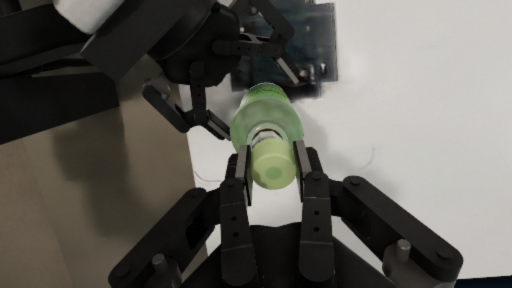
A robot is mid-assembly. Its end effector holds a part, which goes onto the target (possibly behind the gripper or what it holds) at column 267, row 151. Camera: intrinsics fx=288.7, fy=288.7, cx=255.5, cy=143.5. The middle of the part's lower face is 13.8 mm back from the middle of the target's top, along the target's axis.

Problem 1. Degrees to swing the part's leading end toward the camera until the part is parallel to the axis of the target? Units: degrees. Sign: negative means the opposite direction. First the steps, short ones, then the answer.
If it were straight, the part would be seen about 19° from end-on
It's seen about 35° from end-on
Its rear end leans 35 - 19 = 16° away from the camera, so its leading end points toward the camera
So: -16
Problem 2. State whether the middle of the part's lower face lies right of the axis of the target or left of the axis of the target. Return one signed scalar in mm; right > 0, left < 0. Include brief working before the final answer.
Leading end at (272, 156), target at (267, 151)
Gap along the axis ≈ 13.8 mm
Pushed straight on, it lands at (271, 150)
Its miss has a component of 4.2 px right
Scale that way ≈ 1.4 px/mm
Offset = 4.2 / 1.4 = 3.0 mm
So: +3.0
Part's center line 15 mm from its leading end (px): (273, 170)
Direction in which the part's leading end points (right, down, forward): [0.01, -0.53, 0.85]
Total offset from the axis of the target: 3.0 mm
